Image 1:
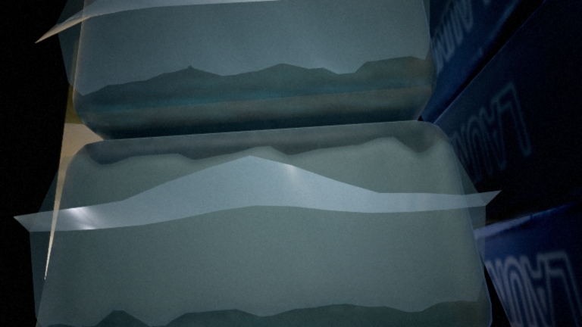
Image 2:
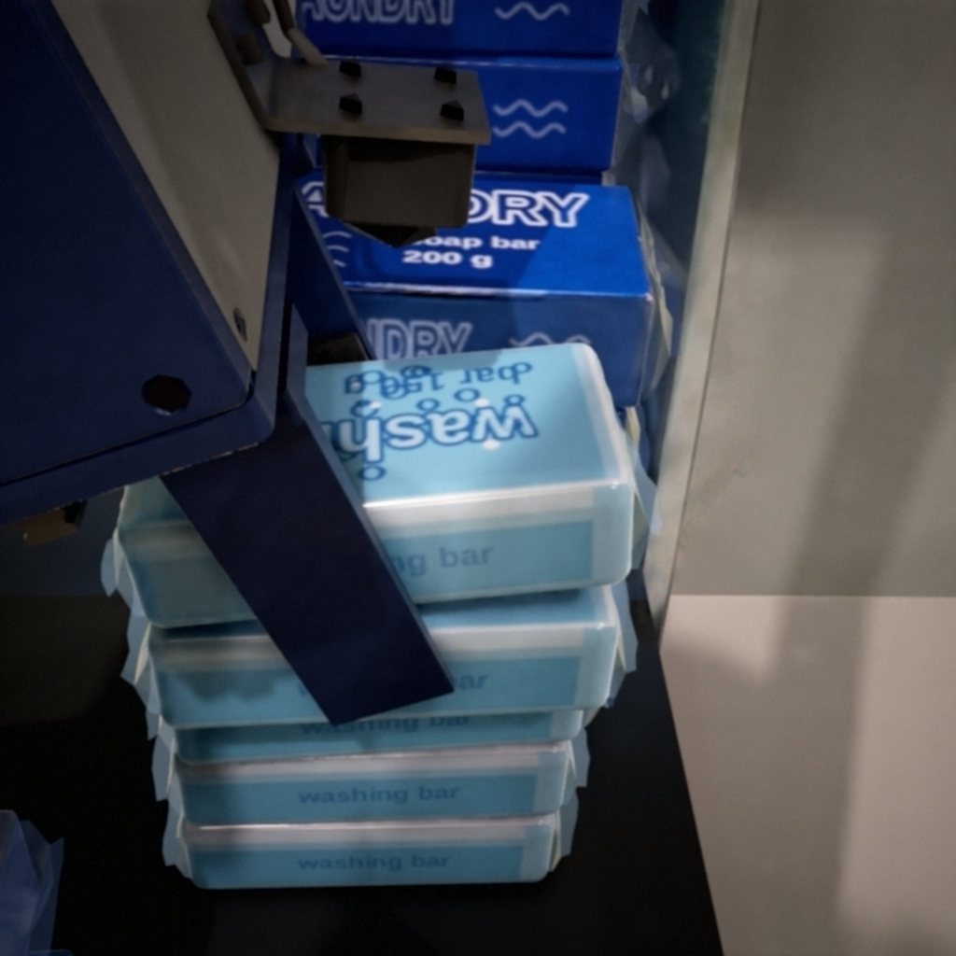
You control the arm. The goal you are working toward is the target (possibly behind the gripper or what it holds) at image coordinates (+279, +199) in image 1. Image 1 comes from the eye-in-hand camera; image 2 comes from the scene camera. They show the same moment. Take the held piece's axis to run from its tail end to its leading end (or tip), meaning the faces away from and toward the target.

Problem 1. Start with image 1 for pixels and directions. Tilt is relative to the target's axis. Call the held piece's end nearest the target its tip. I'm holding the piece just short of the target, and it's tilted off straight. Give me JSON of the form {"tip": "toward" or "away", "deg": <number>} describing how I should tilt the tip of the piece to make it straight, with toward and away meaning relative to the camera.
{"tip": "toward", "deg": 6}

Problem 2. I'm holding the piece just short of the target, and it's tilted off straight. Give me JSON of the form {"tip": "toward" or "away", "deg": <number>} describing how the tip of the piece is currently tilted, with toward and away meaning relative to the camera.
{"tip": "away", "deg": 6}

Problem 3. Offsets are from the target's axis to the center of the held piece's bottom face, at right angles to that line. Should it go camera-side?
Yes.

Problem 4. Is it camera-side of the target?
No.

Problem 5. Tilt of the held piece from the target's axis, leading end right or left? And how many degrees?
1 deg right

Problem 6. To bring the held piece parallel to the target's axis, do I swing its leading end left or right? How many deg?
1 deg left

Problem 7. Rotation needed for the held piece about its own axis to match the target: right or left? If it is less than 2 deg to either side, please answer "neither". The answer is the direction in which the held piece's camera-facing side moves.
neither

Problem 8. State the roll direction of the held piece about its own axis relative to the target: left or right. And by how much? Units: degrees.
1 deg right
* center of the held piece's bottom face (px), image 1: (279, 225)
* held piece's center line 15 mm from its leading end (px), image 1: (281, 291)
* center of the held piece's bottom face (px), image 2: (387, 530)
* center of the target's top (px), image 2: (384, 550)
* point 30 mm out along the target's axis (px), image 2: (384, 439)
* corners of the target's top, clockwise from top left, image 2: (175, 486), (579, 476), (617, 620), (150, 638)
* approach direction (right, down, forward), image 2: [-0.05, 0.78, 0.62]
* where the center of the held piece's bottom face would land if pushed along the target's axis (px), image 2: (387, 551)
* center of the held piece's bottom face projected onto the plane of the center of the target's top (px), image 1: (277, 199)

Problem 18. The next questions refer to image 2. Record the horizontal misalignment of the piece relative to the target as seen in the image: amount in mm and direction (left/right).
0.7 mm right

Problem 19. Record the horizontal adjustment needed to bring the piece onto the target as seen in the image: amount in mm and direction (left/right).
0.7 mm left
